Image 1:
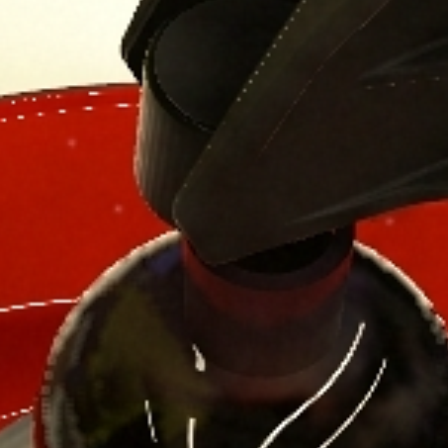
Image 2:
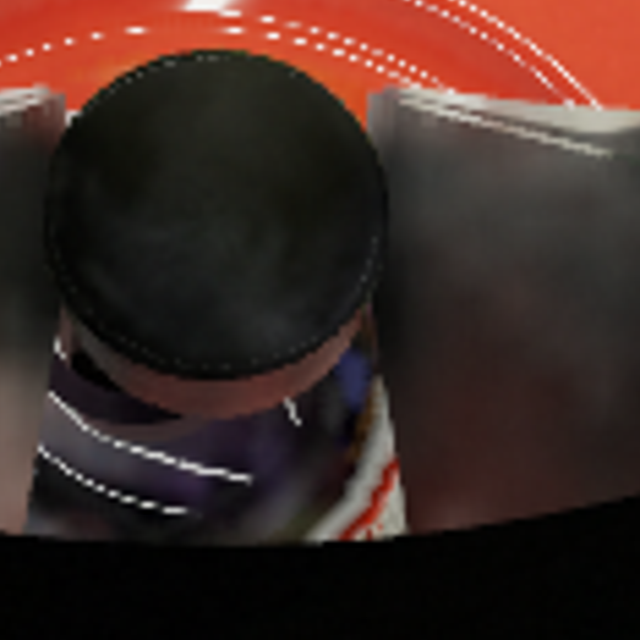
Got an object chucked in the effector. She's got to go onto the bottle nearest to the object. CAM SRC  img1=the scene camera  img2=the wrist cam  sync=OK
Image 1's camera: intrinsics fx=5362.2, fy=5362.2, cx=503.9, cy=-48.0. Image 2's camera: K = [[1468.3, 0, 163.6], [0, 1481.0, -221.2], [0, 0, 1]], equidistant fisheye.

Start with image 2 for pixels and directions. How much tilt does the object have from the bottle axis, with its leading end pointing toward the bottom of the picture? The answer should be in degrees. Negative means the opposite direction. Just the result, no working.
-1
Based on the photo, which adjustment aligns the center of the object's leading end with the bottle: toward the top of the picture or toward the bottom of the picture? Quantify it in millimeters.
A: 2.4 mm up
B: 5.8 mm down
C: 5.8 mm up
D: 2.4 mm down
D
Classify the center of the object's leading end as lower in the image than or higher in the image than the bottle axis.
higher
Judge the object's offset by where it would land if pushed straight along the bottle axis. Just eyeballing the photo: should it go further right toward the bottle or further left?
It should go further left.
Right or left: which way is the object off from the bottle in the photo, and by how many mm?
Right, 7.0 mm
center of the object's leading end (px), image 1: (238,172)
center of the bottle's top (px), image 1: (269,225)
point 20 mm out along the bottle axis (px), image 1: (276,118)
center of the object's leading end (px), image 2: (216,267)
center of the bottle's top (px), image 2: (137,303)
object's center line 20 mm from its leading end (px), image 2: (217,204)
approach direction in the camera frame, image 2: [0.03, 0.55, 0.83]
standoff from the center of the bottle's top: 3.1 mm
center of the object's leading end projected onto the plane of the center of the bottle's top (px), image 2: (216,276)
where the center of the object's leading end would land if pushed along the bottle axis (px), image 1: (237,188)
